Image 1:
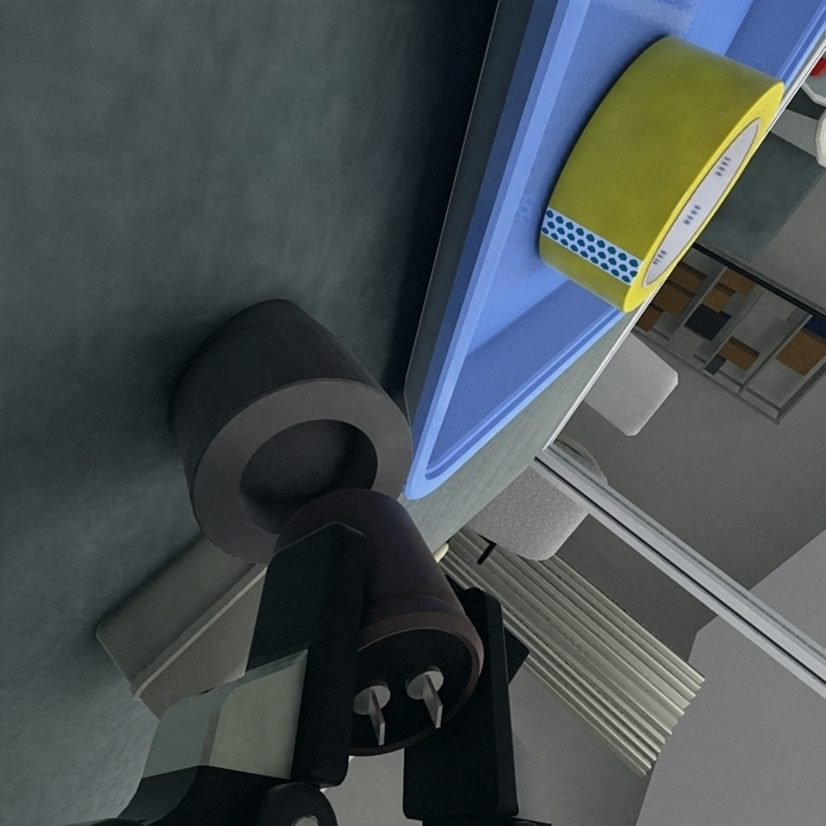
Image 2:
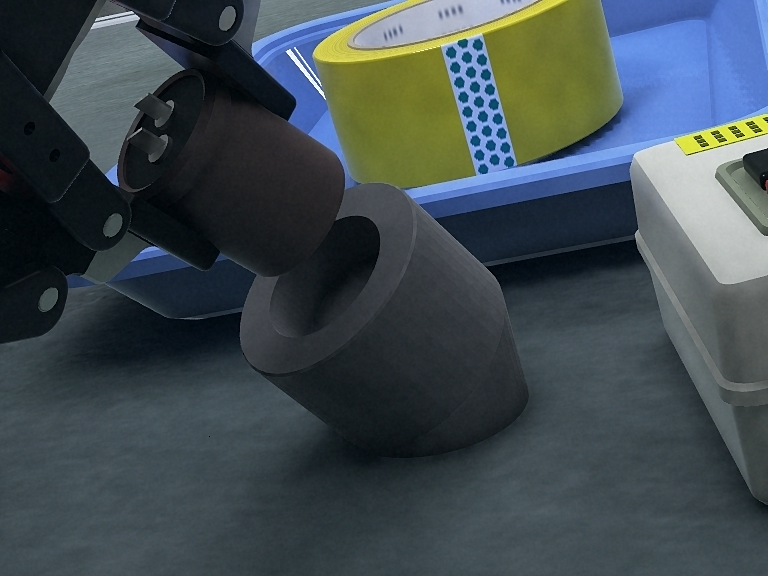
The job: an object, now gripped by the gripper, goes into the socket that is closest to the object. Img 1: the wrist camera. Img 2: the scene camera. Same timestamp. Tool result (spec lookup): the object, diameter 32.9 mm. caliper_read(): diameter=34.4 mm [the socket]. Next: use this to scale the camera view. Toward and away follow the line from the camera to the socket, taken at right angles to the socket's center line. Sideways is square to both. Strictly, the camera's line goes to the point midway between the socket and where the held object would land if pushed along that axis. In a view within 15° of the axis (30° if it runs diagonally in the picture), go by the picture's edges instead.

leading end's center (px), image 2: (297, 214)
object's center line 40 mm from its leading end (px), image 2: (156, 128)
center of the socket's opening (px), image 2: (323, 275)
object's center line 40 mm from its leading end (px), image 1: (401, 698)
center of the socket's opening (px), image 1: (311, 480)
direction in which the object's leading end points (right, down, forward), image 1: [-0.34, -0.43, 0.84]
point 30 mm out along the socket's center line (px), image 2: (236, 201)
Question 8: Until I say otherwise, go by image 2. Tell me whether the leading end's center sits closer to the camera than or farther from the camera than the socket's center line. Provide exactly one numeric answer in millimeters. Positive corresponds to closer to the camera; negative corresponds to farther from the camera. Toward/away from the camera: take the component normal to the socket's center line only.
2.8
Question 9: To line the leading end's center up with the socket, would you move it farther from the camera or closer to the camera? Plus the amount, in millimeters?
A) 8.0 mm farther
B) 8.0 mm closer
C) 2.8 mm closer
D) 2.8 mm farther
D
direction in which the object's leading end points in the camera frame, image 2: [0.71, 0.43, 0.56]
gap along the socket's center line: 17.6 mm
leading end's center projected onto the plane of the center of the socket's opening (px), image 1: (321, 500)
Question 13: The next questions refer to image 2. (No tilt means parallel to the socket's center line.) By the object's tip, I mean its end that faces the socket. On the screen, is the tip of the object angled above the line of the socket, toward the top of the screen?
Yes
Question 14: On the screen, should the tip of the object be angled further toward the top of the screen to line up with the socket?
No
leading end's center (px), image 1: (344, 548)
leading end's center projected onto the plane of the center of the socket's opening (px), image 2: (347, 257)
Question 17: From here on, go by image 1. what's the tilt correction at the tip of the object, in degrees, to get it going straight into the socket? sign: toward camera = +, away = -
+7°
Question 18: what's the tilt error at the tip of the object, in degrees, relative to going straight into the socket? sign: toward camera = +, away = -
-7°
